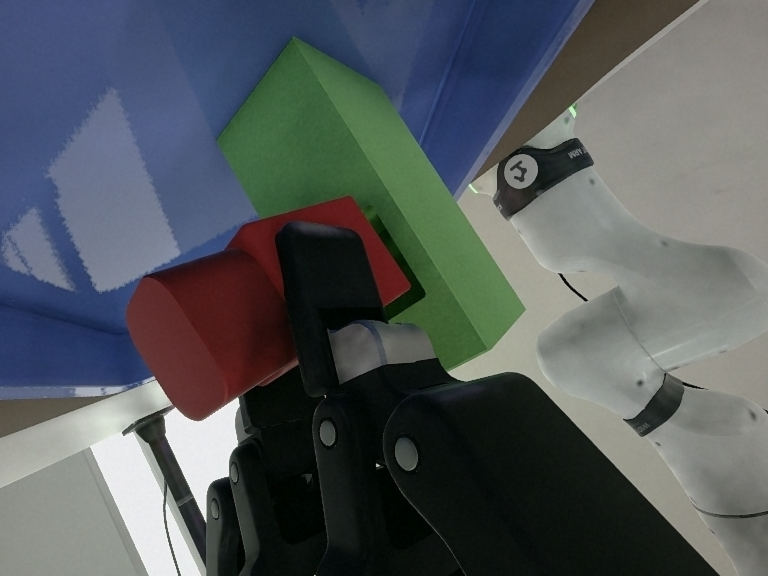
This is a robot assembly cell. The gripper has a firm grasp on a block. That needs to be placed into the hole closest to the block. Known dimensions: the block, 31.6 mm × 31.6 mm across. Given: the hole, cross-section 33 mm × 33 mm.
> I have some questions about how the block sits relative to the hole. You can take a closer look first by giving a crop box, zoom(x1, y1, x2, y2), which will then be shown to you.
zoom(80, 0, 550, 470)
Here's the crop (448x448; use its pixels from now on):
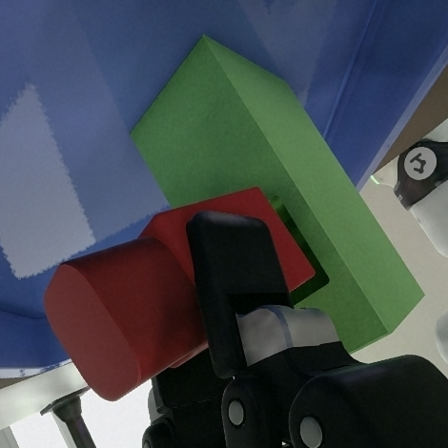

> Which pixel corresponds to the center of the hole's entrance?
(267, 264)

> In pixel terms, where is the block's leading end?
(257, 254)

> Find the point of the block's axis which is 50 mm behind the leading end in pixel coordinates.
(117, 322)

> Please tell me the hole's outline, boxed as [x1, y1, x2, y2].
[213, 193, 331, 328]

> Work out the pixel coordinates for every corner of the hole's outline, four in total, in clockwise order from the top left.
(213, 249), (276, 193), (331, 281), (259, 328)

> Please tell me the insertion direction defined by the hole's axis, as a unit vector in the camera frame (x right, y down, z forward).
[0.48, -0.15, 0.86]

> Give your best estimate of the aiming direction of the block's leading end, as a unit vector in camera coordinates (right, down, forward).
[0.55, -0.34, 0.76]

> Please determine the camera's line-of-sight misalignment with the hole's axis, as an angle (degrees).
33°

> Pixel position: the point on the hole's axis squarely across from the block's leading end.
(258, 266)

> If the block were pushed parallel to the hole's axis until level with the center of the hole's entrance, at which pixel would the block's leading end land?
(266, 252)

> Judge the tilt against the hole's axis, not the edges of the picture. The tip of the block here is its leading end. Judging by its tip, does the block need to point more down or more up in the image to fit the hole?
down

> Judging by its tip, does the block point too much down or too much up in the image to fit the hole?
up

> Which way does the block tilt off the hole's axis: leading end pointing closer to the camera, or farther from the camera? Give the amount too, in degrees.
Closer, 8°

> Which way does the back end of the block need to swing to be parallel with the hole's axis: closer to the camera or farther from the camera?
Closer

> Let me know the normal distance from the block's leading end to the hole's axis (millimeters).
4 mm
